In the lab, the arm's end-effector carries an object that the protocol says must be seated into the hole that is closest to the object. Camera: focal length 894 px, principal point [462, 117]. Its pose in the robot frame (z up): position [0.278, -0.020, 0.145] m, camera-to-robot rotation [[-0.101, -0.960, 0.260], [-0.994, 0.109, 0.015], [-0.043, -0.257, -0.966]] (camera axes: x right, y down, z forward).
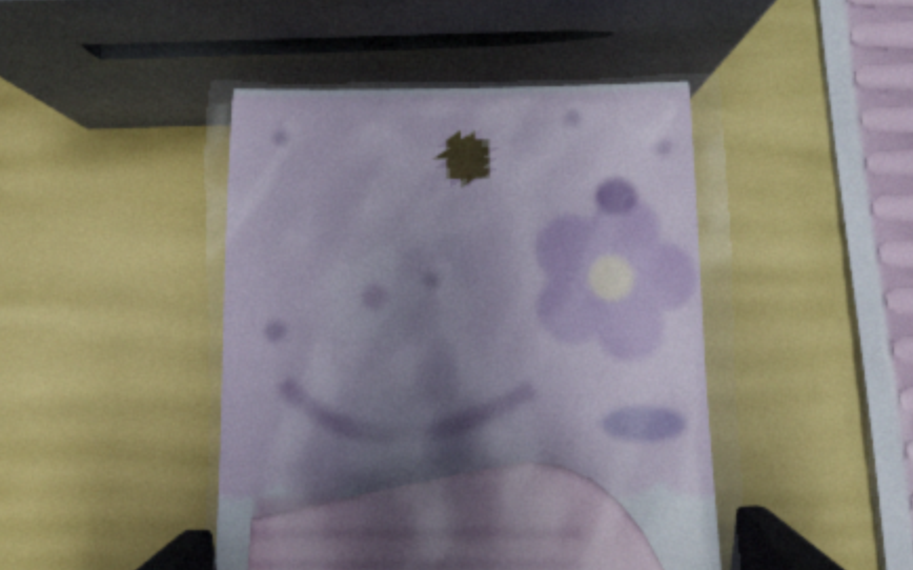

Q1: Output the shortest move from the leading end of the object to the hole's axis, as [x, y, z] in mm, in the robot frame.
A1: [1.0, 14.0, 3.6]

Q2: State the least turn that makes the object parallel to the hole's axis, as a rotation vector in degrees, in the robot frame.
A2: [0, 2, 0]

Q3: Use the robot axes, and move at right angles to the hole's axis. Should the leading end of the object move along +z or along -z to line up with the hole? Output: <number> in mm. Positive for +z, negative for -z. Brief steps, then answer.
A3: Move right ≈ -14.3 mm, along [-0.07, -0.99, -0.10]
Move to the far side ≈ -2.3 mm, along [0.01, 0.10, -1.00]
z: -14.3 × -0.1 + -2.3 × -1.0 = 3.7 mm
Final answer: 3.7

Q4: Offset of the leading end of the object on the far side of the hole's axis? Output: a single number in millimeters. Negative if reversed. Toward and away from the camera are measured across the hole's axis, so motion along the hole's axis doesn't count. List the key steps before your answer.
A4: Leading end at [465, 75], hole at [351, 44]
Gap along the axis ≈ 3.6 mm
Pushed straight in, it lands at [464, 49]
Its miss has a component of 6.0 px to the far side
Scale that way ≈ 2.64 px/mm
Offset = 6.0 / 2.64 = 2.3 mm
Final answer: 2.3

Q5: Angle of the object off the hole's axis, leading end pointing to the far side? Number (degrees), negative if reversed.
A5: -2

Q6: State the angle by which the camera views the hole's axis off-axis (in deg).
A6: 70°

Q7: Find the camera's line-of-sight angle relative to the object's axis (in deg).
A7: 74°

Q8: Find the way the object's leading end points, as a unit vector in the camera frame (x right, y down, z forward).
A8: [-0.03, -0.97, 0.22]
